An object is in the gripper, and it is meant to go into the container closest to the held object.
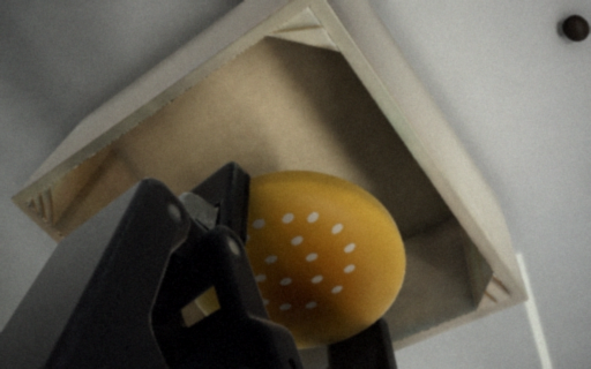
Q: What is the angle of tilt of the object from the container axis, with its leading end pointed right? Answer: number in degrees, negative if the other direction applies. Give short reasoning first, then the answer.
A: Leading end at (294, 256)
10 mm back along its center line: (294, 277)
If it were straight, that would be at (290, 277)
The difference has a component of 4.0 px right
At about 3.24 px/mm, that's 4.0 / 3.24 = 1.2 mm
Its tail end leans asin(1.2 / 10) = 7° that way, so its leading end points left
Answer: -7

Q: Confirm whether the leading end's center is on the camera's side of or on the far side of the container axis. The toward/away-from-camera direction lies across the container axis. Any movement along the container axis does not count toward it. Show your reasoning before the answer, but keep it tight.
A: Leading end at (294, 256), container at (267, 249)
Gap along the axis ≈ 14.0 mm
Pushed straight in, it lands at (299, 229)
Its miss has a component of 26.0 px towards the camera
Scale that way ≈ 2.24 px/mm
Offset = 26.0 / 2.24 = 11.6 mm
Answer: Camera's side
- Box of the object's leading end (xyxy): [190, 167, 400, 329]
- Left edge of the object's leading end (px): (189, 241)
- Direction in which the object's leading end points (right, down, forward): [0.00, -0.56, 0.83]
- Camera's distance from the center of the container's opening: 21.4 cm
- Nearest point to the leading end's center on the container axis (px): (260, 275)
